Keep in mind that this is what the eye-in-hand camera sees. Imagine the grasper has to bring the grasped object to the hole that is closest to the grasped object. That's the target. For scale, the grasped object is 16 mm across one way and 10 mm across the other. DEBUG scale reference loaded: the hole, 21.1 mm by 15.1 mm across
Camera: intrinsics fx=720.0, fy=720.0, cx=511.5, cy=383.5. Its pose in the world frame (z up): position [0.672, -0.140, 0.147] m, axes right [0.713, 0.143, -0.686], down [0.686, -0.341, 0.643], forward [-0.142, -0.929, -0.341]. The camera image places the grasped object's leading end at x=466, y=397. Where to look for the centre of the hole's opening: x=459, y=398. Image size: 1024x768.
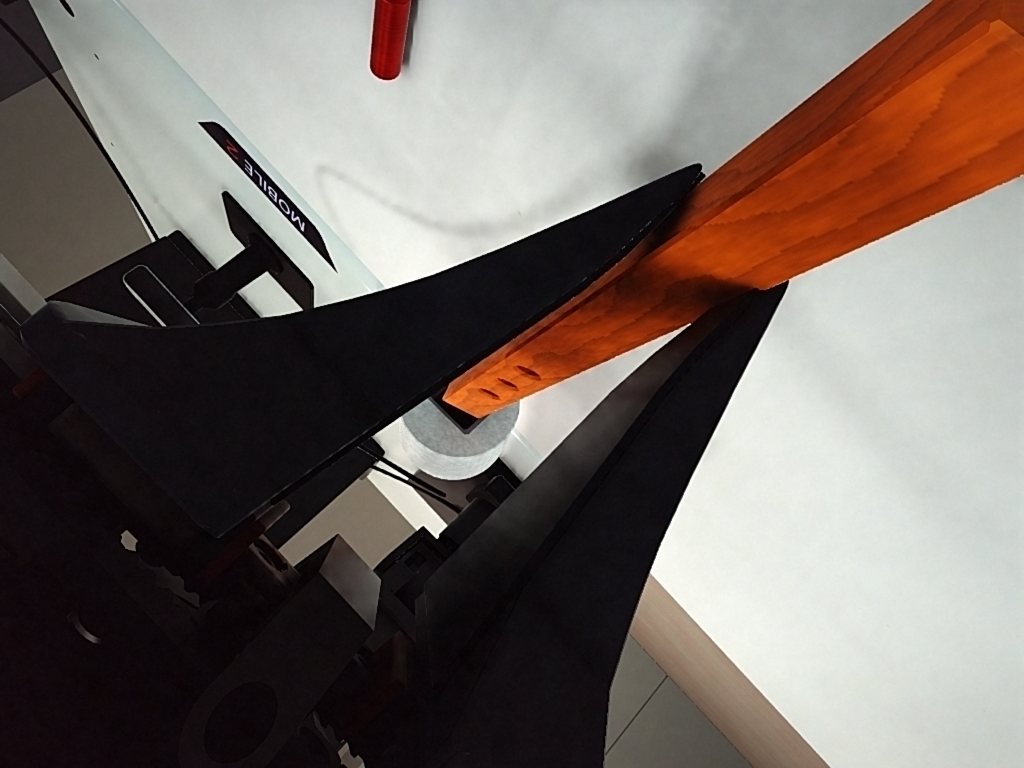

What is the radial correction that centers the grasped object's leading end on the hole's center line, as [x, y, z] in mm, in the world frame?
[-2.9, 0.0, -0.5]

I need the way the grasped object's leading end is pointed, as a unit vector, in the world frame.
[-0.23, -0.97, -0.03]

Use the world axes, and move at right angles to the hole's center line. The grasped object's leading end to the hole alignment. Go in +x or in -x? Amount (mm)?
2.9 mm -x

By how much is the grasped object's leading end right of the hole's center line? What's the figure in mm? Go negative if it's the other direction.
2.2

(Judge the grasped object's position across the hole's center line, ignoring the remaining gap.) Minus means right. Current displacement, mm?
-2.2 mm

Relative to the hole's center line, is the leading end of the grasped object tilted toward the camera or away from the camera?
Away

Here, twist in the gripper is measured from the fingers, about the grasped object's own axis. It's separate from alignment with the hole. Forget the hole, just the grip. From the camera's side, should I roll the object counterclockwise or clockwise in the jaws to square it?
clockwise

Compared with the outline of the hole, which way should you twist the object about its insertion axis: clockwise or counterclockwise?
Twist it clockwise.

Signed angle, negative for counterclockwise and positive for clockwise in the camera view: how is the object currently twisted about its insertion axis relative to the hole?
-21°

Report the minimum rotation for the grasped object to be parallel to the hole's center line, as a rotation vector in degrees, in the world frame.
[-2, 0, 13]

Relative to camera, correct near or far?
Far

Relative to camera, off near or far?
Near
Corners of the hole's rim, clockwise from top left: x=426, y=392, x=454, y=367, x=492, y=404, x=465, y=430
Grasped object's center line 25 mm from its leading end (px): x=482, y=388
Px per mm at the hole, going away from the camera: 2.5
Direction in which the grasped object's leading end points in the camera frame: [-0.28, 0.15, 0.95]
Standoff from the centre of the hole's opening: 8.3 mm
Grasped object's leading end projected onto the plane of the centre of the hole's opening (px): x=464, y=404
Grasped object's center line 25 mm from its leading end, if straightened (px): x=472, y=374
